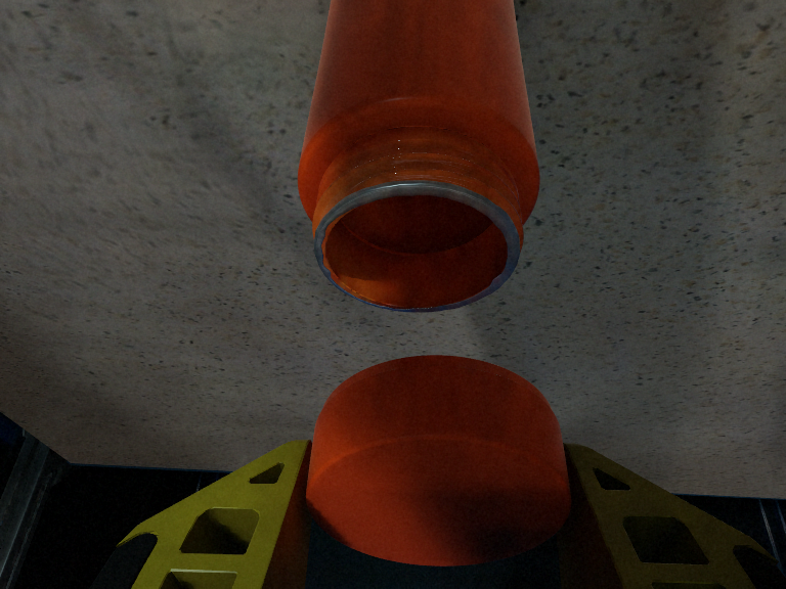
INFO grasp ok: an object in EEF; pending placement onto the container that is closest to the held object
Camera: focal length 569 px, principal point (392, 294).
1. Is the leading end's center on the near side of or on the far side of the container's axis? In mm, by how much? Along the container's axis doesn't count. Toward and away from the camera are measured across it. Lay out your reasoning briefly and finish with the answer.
Leading end at (435, 431), container at (415, 259)
Gap along the axis ≈ 25.5 mm
Pushed straight on, it lands at (435, 329)
Its miss has a component of 69.7 px to the far side
Scale that way ≈ 2.53 px/mm
Offset = 69.7 / 2.53 = 27.5 mm
So: Far side, 27.5 mm
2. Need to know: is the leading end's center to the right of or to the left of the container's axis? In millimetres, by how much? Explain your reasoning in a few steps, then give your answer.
Leading end at (435, 431), container at (415, 259)
Gap along the axis ≈ 25.5 mm
Pushed straight on, it lands at (435, 329)
Its miss has a component of 19.7 px right
Scale that way ≈ 4.54 px/mm
Offset = 19.7 / 4.54 = 4.3 mm
So: Right, 4.3 mm
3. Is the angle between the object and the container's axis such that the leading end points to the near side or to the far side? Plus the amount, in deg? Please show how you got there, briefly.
Leading end at (435, 431)
10 mm back along its center line: (436, 473)
If it were straight, that would be at (436, 478)
The difference has a component of 3.4 px to the near side
At about 1.47 px/mm, that's 3.4 / 1.47 = 2.3 mm
Its back end leans asin(2.3 / 10) = 13° that way, so its leading end points to the far side
So: Far side, 13°
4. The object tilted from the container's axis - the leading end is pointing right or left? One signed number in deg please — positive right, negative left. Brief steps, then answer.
Leading end at (435, 431)
10 mm back along its center line: (436, 473)
If it were straight, that would be at (436, 478)
The difference has a component of 0.0 px left
At about 4.93 px/mm, that's 0.0 / 4.93 = 0.0 mm
Its back end leans asin(0.0 / 10) = 0° that way
So: 0
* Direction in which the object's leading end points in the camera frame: [0.05, -0.67, 0.74]
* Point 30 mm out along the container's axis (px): (413, 397)
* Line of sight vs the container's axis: 52°
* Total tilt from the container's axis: 13°
